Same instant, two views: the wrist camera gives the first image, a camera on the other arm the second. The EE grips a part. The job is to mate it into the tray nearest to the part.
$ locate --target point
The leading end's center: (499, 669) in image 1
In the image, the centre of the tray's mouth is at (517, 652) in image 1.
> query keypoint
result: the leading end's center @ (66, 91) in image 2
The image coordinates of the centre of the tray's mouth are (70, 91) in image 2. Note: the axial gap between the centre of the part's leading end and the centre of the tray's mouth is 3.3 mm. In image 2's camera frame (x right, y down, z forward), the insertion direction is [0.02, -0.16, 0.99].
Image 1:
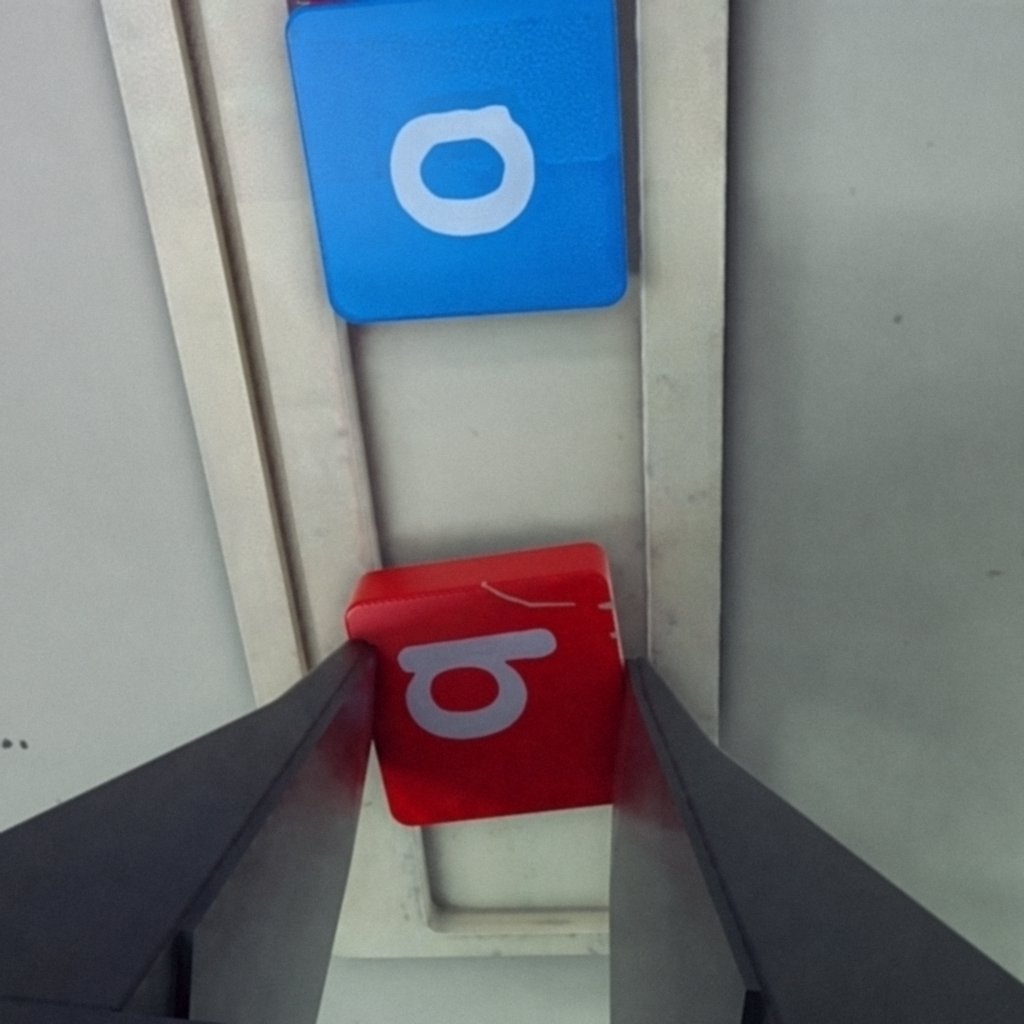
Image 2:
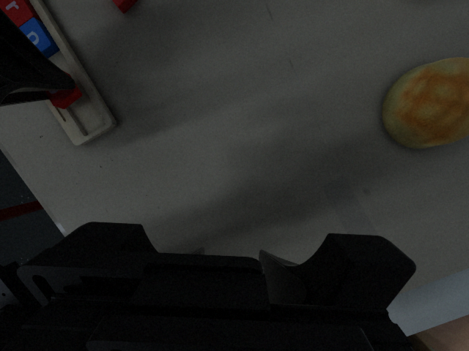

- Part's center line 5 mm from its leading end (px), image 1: (497, 688)
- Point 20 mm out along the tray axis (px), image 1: (509, 756)
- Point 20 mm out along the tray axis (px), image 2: (50, 84)
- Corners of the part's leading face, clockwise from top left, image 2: (49, 88), (69, 73), (83, 95), (63, 110)
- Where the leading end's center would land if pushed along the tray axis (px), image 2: (69, 92)
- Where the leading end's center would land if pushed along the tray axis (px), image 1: (500, 653)

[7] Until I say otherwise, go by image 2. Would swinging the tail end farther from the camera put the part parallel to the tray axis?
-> No

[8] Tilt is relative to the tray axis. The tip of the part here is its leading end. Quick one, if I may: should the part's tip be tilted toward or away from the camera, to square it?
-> Away

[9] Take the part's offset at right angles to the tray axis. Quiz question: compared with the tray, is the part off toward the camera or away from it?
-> Away from it

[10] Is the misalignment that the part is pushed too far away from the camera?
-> Yes

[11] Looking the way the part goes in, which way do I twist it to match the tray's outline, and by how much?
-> Clockwise, 6°

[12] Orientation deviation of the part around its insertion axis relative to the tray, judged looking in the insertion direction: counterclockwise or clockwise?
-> counterclockwise

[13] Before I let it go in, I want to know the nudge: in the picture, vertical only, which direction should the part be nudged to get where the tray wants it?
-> Up

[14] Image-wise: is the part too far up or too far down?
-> Too far down

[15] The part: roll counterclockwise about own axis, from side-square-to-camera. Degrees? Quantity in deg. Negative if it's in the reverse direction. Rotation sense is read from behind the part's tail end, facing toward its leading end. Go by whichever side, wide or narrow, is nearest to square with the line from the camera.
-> -33

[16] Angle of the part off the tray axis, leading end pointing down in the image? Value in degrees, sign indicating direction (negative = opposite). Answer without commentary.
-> 6

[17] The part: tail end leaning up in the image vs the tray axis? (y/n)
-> Yes

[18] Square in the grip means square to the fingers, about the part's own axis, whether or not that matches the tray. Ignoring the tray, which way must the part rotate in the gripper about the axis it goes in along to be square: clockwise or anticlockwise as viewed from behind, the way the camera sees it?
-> clockwise

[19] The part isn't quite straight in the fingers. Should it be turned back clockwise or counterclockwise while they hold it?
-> It should be turned back clockwise, 15 degrees.
